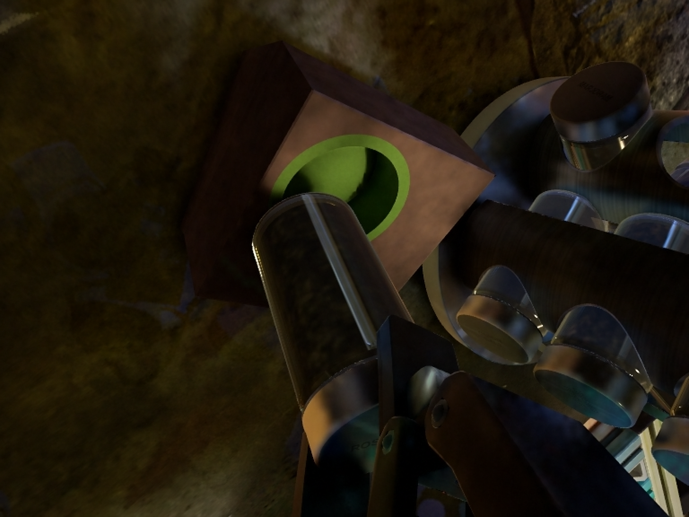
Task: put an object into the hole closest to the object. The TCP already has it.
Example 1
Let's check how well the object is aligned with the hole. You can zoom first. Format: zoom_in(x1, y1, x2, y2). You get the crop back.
zoom_in(120, 30, 520, 430)
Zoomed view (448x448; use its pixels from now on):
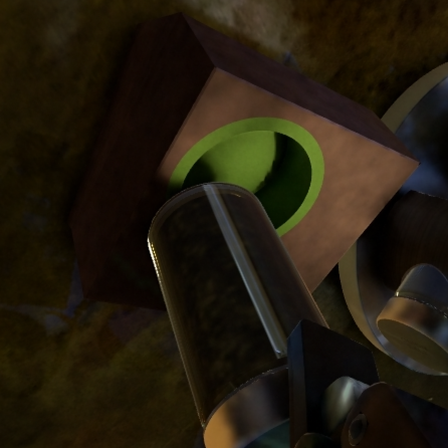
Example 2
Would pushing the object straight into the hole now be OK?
No. Move the object 19.1 mm to the right and 6.4 mm nearer to the camera. Then guide it straight in.
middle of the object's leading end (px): (205, 227)
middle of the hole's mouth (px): (247, 191)
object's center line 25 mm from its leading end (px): (225, 274)
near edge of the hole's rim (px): (225, 139)
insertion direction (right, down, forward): [-0.33, -0.68, 0.66]
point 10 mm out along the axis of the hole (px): (257, 209)
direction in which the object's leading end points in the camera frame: [-0.32, -0.67, 0.67]
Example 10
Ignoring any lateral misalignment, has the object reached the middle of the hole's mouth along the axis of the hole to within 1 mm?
yes
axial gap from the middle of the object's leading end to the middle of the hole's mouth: 0.7 mm
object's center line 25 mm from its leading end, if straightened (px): (226, 275)
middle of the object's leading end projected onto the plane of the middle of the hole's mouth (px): (205, 226)
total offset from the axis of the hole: 20.2 mm
